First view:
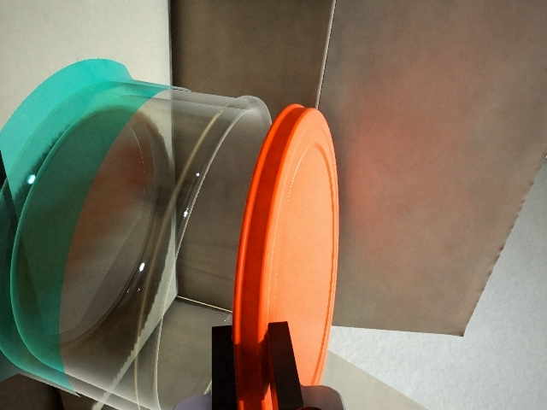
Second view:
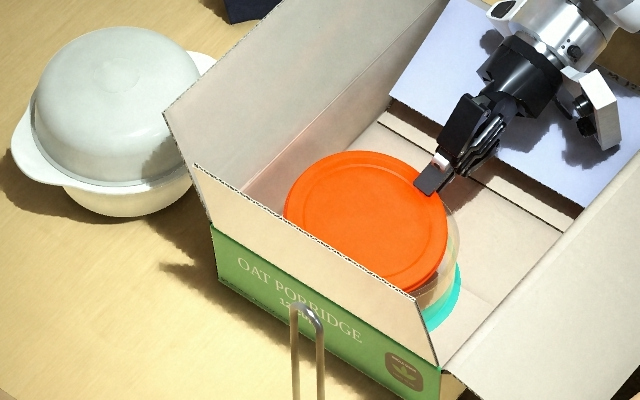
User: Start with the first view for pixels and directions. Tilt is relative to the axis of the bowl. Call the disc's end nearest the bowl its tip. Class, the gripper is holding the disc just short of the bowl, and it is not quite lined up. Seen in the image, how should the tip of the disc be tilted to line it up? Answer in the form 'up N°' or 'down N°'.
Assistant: up 9°
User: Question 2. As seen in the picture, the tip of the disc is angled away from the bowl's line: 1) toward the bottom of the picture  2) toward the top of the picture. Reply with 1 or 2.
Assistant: 1
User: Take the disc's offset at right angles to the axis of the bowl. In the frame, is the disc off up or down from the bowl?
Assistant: up
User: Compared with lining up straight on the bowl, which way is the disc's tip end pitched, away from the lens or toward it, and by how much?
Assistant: Away from the lens, 9°
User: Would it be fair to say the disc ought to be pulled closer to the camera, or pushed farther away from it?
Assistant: pulled
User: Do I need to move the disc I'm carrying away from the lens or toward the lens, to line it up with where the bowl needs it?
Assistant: I need to move it toward the lens.
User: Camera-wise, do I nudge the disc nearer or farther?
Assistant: nearer
